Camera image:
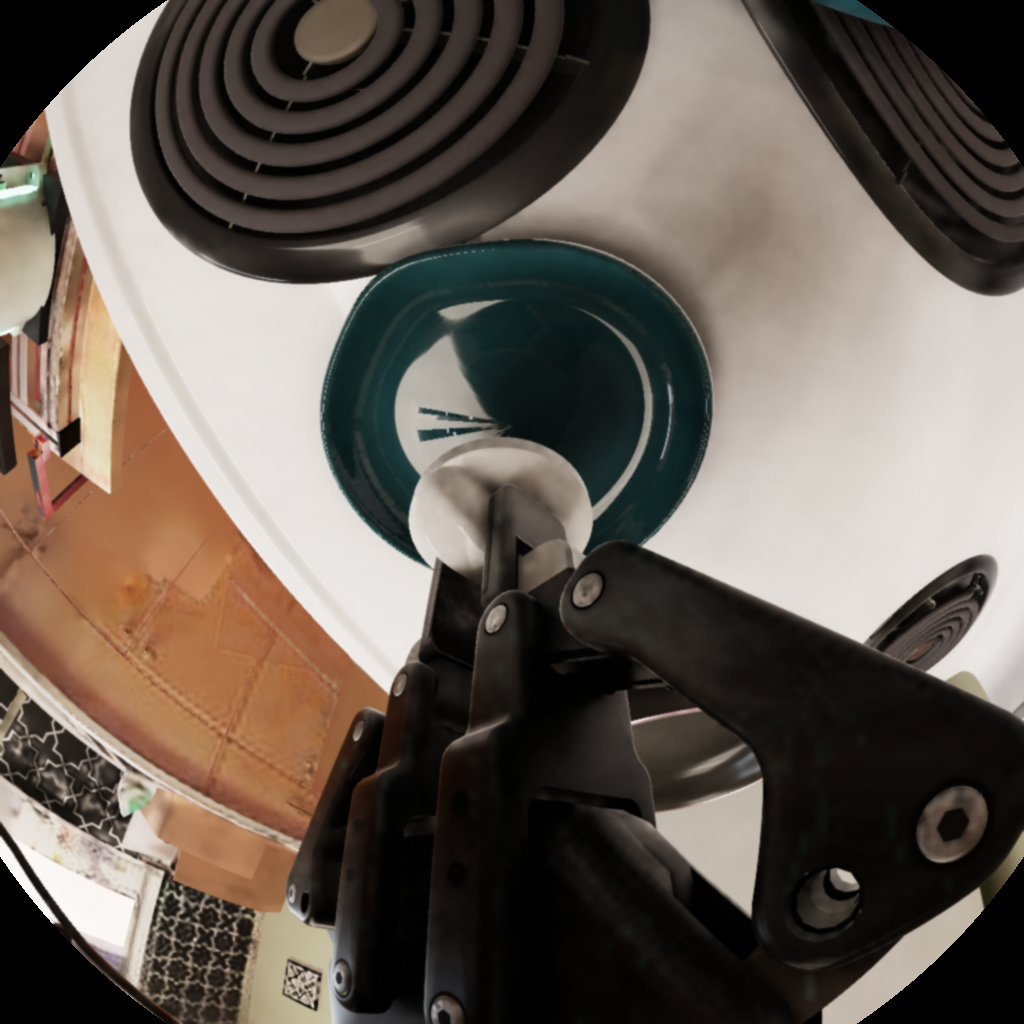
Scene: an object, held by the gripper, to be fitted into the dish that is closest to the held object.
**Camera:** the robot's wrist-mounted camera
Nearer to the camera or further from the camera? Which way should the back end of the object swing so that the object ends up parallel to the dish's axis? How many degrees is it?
Nearer, 1°

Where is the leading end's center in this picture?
(500, 517)

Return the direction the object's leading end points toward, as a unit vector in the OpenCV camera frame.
[-0.03, -0.60, 0.80]

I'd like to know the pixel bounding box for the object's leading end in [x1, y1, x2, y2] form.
[412, 437, 588, 579]

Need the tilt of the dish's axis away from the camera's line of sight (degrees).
27°

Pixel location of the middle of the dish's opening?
(513, 444)

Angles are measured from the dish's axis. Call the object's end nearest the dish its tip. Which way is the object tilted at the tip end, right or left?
Left

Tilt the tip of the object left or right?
Right

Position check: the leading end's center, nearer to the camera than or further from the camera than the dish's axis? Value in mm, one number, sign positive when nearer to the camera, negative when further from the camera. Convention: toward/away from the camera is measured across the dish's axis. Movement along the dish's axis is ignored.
-12.3

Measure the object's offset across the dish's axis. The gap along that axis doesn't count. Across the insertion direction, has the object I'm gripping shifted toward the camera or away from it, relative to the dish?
It has shifted away from the camera.

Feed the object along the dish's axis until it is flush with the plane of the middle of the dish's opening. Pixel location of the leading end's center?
(504, 477)

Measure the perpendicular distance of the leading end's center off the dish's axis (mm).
12.5 mm
